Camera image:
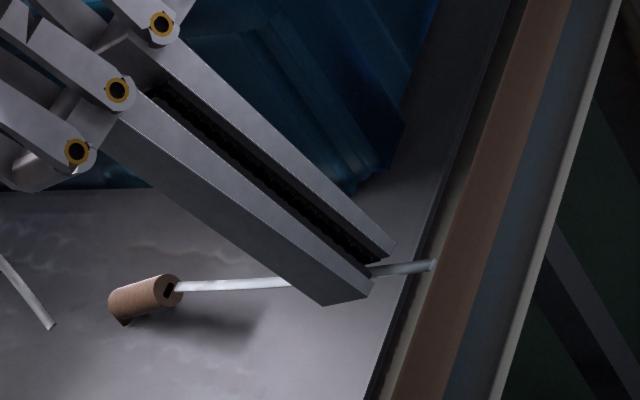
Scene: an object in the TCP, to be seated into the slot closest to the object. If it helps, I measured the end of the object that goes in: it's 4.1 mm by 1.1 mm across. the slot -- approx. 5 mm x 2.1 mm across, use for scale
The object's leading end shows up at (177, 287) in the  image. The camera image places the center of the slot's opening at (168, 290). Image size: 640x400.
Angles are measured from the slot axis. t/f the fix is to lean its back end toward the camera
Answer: true
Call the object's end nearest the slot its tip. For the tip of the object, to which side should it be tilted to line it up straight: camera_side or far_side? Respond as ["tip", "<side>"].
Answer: ["tip", "far_side"]
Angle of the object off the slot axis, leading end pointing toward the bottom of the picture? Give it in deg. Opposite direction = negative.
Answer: -6
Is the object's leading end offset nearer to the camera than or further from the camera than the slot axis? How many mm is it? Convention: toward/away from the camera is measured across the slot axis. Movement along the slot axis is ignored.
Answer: Further, 1.8 mm
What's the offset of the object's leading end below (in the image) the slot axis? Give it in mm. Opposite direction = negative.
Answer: -0.2
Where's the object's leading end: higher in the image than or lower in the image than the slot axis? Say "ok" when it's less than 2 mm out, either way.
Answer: ok
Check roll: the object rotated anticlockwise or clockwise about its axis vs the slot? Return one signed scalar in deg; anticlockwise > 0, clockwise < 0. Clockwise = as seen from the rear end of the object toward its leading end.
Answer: -1
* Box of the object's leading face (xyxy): [173, 281, 180, 292]
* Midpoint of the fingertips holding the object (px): (350, 268)
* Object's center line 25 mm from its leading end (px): (221, 283)
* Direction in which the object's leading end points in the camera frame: [-0.58, 0.09, 0.81]
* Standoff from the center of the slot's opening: 2.6 mm
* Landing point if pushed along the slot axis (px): (173, 288)
